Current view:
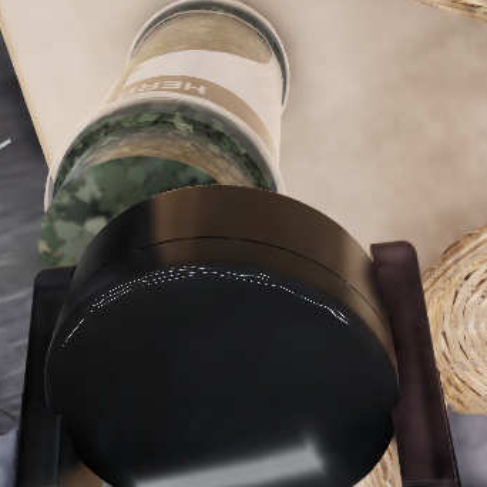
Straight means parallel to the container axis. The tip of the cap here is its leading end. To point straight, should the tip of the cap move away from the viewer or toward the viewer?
away
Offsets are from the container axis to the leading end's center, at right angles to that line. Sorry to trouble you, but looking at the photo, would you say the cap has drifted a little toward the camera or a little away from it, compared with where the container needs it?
toward
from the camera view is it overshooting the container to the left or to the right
to the right
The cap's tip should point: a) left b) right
b
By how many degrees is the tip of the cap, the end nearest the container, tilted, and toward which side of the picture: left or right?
2° to the left
